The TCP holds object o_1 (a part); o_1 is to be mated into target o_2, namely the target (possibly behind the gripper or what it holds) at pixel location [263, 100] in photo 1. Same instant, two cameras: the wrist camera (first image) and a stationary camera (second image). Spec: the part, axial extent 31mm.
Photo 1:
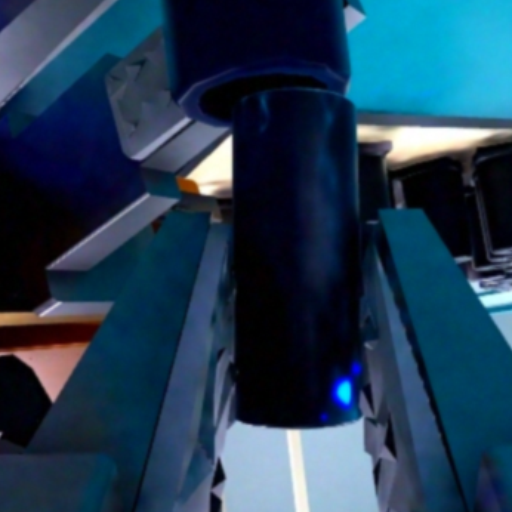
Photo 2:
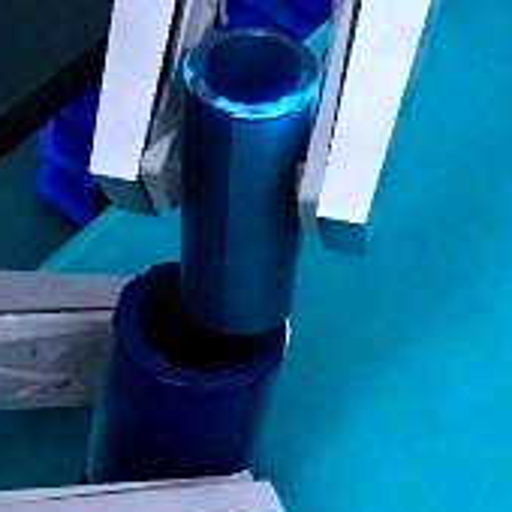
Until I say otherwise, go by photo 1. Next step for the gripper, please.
Tilt the part's rear end 6 degrees right and 2 degrees towards the camera, pivoting on its leading end. Move the part 3 mm left and 3 mm away from the camera. Then push it straight in.
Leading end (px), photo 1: (294, 106)
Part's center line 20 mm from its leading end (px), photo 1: (297, 305)
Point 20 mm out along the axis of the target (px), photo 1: (286, 287)
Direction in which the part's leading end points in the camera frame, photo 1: [-0.02, -0.99, 0.11]
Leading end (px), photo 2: (238, 292)
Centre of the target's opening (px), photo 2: (201, 320)
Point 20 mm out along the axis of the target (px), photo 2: (229, 185)
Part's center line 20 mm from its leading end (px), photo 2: (246, 156)
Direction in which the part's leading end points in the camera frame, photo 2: [0.02, 0.58, 0.81]
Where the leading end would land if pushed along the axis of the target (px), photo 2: (235, 306)
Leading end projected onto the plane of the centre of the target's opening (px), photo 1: (291, 86)

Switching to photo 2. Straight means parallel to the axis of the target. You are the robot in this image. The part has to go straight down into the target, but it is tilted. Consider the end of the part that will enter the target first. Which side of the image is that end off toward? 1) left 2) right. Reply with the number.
2
